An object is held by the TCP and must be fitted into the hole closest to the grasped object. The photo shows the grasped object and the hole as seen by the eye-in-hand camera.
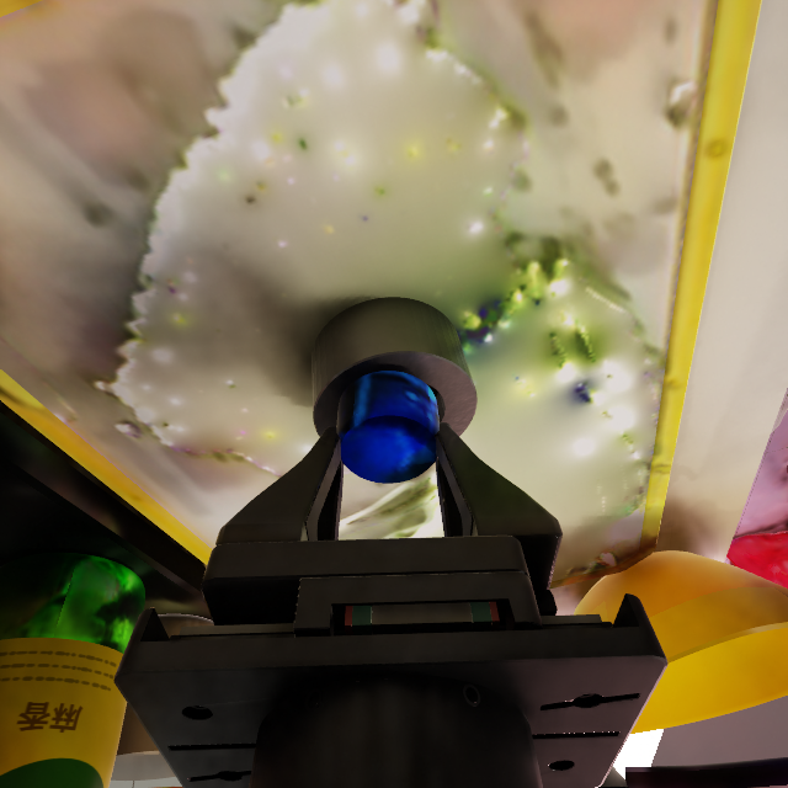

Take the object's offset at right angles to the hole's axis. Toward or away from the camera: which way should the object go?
Away from the camera
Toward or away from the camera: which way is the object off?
Toward the camera
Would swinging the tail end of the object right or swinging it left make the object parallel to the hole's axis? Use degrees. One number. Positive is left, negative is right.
-5
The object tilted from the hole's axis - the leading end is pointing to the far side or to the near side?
far side
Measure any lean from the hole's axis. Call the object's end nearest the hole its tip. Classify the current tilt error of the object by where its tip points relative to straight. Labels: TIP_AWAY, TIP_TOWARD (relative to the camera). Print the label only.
TIP_AWAY
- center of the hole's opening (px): (396, 415)
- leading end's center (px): (388, 410)
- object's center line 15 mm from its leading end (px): (388, 438)
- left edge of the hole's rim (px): (347, 423)
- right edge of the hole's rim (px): (445, 406)
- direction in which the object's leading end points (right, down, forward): [-0.02, -0.64, 0.77]
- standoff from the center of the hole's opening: 5.7 mm
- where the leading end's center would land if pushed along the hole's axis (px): (386, 399)
